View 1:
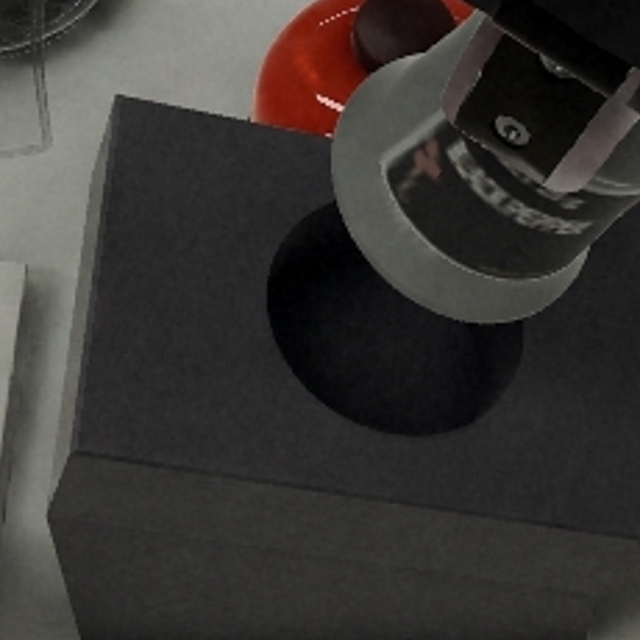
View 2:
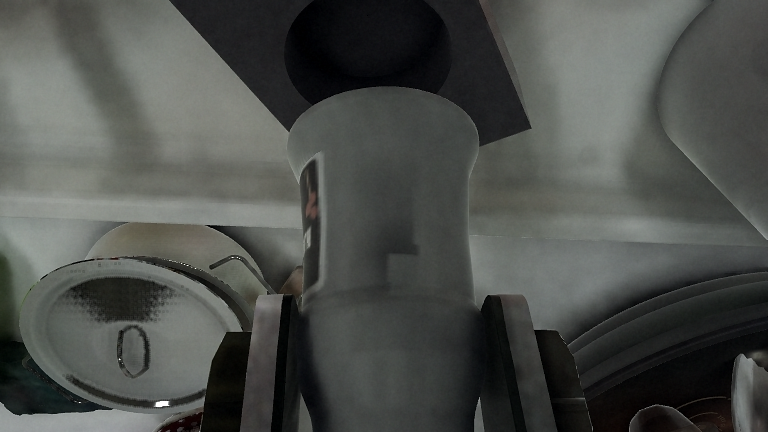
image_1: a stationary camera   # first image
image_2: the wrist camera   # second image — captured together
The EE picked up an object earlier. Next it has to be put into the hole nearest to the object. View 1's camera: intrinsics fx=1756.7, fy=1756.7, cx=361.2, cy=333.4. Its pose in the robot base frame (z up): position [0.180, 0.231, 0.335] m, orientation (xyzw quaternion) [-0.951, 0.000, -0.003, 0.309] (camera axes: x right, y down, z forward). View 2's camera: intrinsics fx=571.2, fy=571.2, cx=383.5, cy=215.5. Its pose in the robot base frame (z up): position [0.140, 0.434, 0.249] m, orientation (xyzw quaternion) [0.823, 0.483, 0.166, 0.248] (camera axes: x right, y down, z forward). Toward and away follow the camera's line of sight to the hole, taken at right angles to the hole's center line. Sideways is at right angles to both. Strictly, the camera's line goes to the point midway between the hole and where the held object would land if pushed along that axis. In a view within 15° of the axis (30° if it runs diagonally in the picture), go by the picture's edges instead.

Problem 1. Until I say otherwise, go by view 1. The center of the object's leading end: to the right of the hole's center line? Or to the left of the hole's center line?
left
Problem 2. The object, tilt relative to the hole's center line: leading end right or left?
left
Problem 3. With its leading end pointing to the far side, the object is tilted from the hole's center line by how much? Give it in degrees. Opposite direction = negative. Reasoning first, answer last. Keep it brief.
Leading end at (460, 190)
10 mm back along its center line: (491, 162)
If it were straight, that would be at (482, 155)
The difference has a component of 0.0 px to the near side
At about 5.31 px/mm, that's 0.0 / 5.31 = 0.0 mm
Its rear end leans asin(0.0 / 10) = 0° that way
Answer: 0
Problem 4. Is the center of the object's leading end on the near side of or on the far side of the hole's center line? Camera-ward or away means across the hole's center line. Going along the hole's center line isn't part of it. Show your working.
View 1: leading end at (460, 190), hole at (397, 311)
View 2: leading end at (382, 146), hole at (368, 61)
Let g be the gap along the axis, d the offset away from view 1's camera, and s the offset to the right in view 1
s ≈ -2.4 mm
In view 1 it looks 20.8 mm out along the axis: 0.54 g + 0.84 d + 0.01 s = 20.8
In view 2 it looks 2.7 mm across the axis (right is positive): 1.0 d - 0.01 s = 2.7
Solving: g = 34.4 mm, d = 2.7 mm
Answer: far side
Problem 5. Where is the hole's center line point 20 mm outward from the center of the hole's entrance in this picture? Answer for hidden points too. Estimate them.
(435, 255)
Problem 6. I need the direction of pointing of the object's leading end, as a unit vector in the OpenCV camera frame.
[-0.42, 0.34, 0.84]
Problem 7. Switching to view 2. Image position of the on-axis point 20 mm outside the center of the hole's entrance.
(370, 111)
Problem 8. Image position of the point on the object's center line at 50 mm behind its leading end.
(390, 361)
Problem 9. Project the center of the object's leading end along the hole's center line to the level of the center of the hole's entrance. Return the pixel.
(378, 53)
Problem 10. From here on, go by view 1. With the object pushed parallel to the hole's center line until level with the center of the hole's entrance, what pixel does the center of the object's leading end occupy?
(393, 292)
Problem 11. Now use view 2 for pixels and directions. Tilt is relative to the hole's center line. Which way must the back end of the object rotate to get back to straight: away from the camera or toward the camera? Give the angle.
Toward the camera, 10°
